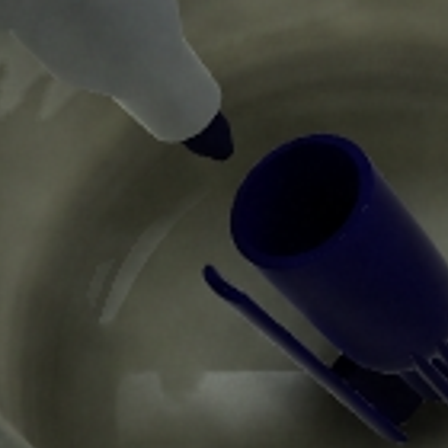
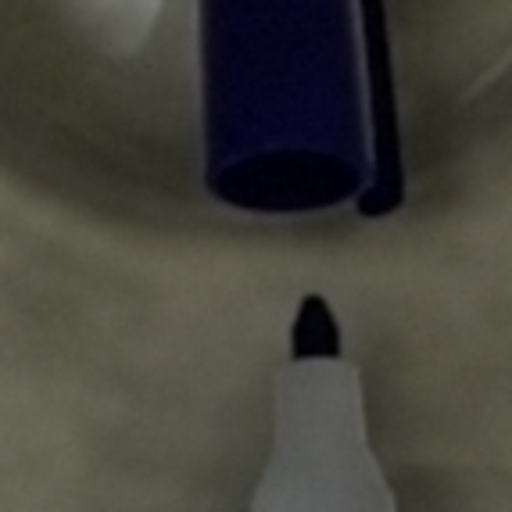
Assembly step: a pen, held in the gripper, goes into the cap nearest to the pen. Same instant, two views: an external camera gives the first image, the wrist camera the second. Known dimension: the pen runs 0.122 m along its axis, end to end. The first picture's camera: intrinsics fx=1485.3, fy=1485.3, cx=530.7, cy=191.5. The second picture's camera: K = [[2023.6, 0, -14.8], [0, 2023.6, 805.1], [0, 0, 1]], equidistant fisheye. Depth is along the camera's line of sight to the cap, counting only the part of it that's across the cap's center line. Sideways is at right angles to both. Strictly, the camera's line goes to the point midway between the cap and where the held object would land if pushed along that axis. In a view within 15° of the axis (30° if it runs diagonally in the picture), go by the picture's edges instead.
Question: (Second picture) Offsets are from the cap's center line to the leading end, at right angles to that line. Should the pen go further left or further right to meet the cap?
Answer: left
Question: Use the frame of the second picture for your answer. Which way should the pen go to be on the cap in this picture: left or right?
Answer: left
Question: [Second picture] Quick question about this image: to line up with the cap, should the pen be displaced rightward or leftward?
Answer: It should be displaced leftward.
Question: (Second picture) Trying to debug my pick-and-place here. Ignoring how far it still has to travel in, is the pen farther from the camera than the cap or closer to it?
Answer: Farther
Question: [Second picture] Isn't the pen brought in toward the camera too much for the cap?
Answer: No
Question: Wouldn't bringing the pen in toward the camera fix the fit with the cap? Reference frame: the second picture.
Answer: Yes
